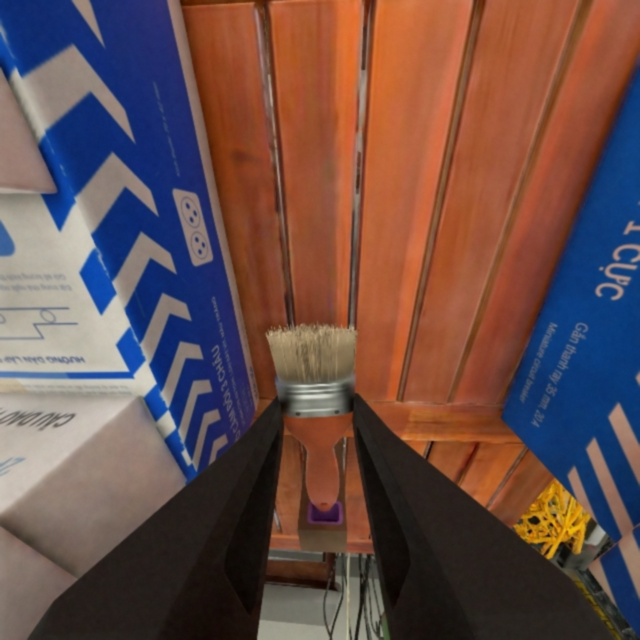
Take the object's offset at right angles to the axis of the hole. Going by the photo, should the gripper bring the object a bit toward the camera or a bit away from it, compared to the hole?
A bit toward the camera, 3.1 mm.
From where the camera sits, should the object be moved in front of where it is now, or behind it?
in front
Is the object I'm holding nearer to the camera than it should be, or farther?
It's farther than it should be.
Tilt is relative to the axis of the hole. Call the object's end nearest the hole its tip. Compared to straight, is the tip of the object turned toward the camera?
No
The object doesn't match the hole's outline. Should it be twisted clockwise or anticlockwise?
clockwise
